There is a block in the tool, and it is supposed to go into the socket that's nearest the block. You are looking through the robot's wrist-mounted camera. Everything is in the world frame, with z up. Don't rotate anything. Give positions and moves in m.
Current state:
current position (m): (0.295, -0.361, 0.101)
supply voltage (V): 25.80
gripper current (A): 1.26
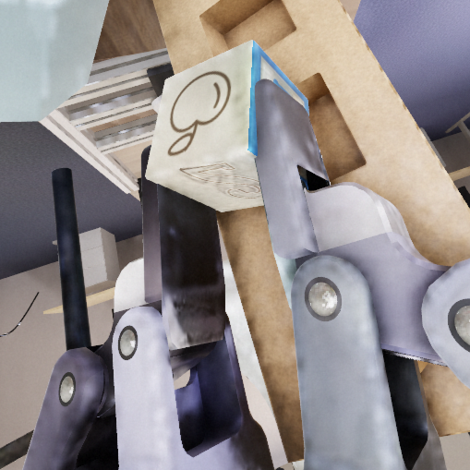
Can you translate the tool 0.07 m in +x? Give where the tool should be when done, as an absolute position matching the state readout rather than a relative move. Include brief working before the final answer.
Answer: Now at (0.295, -0.361, 0.101)
Move by (0.070, 0.000, 0.000)
x: 0.295 + 0.070 = 0.365
y: -0.361 + 0.000 = -0.361
z: 0.101 + 0.000 = 0.101
So: (0.365, -0.361, 0.101)
